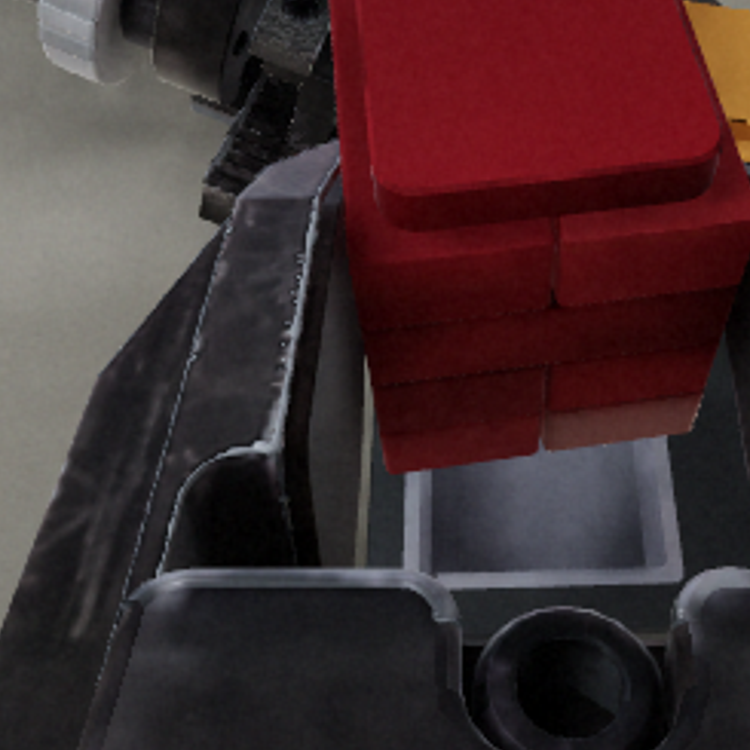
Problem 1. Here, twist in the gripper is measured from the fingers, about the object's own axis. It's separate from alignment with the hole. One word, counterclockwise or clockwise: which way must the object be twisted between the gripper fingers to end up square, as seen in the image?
clockwise
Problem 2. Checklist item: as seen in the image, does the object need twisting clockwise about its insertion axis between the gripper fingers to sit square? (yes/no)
Yes
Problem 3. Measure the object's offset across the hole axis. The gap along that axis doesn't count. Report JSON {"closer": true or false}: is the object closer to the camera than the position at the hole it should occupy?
{"closer": true}
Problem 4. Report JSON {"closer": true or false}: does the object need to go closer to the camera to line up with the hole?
{"closer": false}
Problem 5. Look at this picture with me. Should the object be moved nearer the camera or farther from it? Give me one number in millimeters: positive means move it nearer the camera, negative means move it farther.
-2.6 mm
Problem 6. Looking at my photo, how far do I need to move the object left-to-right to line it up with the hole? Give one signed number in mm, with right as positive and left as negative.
+2.7 mm
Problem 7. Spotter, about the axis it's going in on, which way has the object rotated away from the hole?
Counterclockwise
